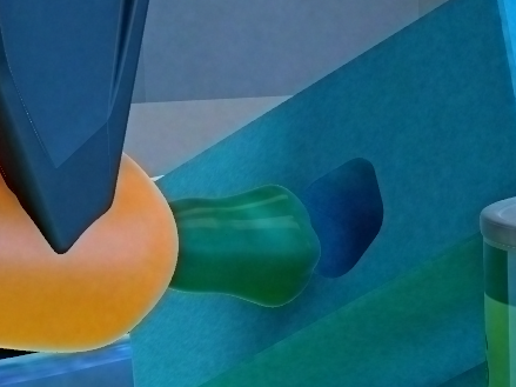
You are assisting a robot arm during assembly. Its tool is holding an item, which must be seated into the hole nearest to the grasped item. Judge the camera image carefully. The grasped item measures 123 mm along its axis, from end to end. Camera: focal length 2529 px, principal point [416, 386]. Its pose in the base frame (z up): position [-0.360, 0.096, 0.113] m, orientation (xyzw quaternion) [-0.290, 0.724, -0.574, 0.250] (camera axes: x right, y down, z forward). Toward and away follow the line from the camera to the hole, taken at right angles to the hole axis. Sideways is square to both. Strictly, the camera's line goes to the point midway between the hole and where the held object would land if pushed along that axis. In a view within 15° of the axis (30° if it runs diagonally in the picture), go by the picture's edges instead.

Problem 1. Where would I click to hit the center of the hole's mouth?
[337, 218]
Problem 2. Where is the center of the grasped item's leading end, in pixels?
[297, 247]
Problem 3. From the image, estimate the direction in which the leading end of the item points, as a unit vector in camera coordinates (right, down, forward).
[0.65, -0.01, 0.76]
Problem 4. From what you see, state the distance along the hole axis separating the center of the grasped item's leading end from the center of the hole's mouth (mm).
4.7 mm
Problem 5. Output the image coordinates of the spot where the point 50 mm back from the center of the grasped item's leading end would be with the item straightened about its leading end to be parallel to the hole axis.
[51, 121]
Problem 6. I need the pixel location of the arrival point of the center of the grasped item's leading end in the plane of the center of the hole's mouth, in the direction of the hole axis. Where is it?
[318, 258]
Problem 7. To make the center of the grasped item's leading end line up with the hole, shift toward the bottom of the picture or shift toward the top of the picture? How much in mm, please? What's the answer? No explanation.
Up, 6.7 mm
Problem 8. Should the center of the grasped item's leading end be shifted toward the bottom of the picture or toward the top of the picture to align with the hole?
Up
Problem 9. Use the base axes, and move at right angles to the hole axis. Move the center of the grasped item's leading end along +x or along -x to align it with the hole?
-x
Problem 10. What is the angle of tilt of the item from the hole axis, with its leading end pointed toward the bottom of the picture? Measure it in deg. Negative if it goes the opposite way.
-17
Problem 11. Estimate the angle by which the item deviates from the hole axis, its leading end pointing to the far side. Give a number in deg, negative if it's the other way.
8
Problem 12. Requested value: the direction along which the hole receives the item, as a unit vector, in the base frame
[0.01, -0.88, -0.47]
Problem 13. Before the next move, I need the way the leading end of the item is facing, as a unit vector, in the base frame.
[0.06, -0.98, -0.17]
